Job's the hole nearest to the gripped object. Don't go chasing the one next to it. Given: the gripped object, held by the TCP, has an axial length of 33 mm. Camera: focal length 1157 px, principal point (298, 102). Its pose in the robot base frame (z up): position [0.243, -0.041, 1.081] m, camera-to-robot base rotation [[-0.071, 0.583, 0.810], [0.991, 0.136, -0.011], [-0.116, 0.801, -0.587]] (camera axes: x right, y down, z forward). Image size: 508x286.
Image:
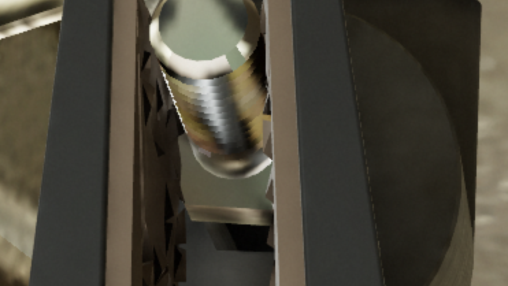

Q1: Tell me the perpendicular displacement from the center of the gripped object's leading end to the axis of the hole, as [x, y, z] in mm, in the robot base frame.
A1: [-0.2, 1.0, 0.2]
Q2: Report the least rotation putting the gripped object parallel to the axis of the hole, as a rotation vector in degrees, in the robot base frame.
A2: [1, 5, 6]
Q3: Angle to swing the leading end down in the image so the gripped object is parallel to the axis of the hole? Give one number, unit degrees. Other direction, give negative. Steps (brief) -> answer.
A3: Leading end at (241, 157)
30 mm back along its center line: (207, 38)
If it were straight, that would be at (167, 63)
The difference has a component of 24.4 px up in the image
At about 10.5 px/mm, that's 24.4 / 10.5 = 2.3 mm
Its rear end leans asin(2.3 / 30) = 4° that way, so its leading end points down in the image
So: -4
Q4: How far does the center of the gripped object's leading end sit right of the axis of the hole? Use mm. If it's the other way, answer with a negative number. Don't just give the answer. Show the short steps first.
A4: Leading end at (241, 157), hole at (264, 178)
Gap along the axis ≈ 8.1 mm
Pushed straight in, it lands at (256, 176)
Its miss has a component of 8.2 px left
Scale that way ≈ 8.24 px/mm
Offset = 8.2 / 8.24 = 1.0 mm
So: -1.0
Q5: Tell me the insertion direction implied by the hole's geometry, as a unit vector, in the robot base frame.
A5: [0.93, 0.21, -0.31]
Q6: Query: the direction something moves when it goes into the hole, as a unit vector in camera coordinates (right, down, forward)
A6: [0.17, 0.32, 0.93]
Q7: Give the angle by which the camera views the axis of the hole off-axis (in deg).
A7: 19
